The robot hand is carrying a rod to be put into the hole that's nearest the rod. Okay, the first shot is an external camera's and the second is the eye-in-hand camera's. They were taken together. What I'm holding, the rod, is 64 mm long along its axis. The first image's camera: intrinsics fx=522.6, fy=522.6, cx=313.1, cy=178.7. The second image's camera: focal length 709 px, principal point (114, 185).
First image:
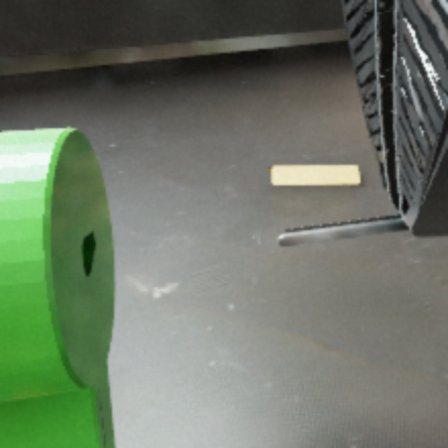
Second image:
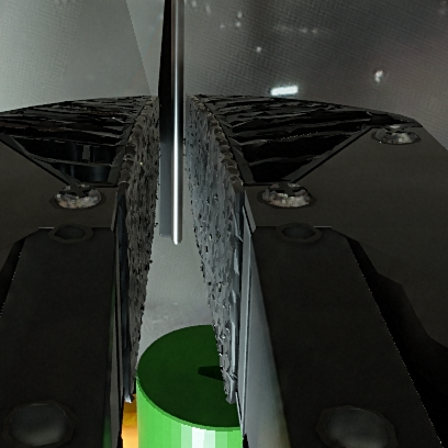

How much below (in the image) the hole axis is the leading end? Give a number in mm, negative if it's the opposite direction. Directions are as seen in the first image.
0.7

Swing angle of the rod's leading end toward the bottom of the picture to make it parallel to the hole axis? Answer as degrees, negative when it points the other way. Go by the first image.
-1
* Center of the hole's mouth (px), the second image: (216, 370)
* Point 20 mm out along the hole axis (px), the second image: (218, 293)
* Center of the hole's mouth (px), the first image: (89, 254)
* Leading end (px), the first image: (277, 238)
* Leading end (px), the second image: (170, 241)

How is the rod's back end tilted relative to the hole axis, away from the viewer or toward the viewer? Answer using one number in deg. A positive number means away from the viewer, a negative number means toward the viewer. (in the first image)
-1
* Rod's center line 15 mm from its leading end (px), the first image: (360, 227)

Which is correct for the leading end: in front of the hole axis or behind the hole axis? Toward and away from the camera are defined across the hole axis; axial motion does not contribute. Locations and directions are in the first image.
Behind

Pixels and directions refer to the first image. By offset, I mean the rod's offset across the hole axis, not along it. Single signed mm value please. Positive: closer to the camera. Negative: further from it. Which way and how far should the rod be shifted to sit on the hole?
12.5
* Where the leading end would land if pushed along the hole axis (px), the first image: (108, 256)
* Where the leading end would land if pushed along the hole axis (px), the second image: (171, 348)
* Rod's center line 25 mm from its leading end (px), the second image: (171, 133)
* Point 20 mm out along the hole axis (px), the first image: (232, 239)

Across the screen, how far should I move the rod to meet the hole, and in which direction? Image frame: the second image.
10.2 mm to the right

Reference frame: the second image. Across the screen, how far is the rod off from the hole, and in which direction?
10.2 mm to the left
